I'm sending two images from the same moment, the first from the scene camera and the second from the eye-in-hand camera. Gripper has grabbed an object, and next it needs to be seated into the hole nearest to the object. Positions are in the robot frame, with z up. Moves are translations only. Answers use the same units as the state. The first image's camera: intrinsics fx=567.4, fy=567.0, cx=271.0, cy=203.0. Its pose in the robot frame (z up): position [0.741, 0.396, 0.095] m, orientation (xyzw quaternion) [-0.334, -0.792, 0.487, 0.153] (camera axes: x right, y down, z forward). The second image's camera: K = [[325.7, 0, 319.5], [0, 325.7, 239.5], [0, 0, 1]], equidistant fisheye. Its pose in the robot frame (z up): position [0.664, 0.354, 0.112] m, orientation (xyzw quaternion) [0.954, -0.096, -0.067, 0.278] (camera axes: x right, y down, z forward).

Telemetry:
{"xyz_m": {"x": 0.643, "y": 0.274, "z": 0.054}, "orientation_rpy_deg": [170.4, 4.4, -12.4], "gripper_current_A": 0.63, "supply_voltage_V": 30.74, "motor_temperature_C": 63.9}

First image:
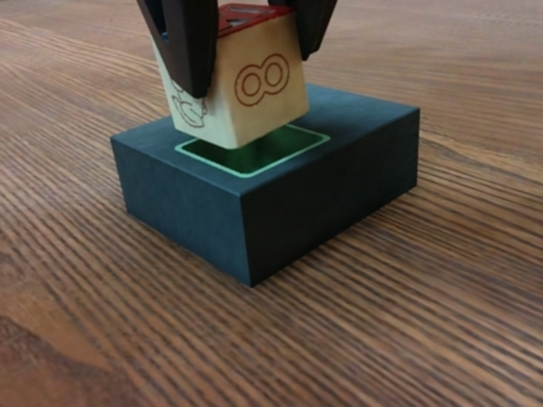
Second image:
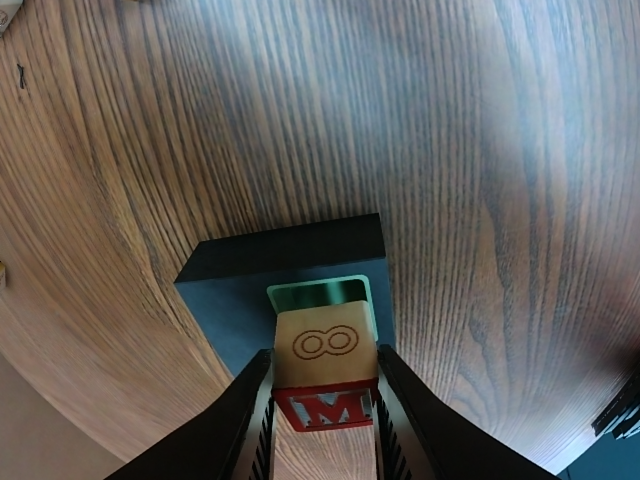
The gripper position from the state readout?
{"x": 0.643, "y": 0.274, "z": 0.054}

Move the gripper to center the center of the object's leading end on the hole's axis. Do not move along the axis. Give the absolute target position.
{"x": 0.642, "y": 0.276, "z": 0.054}
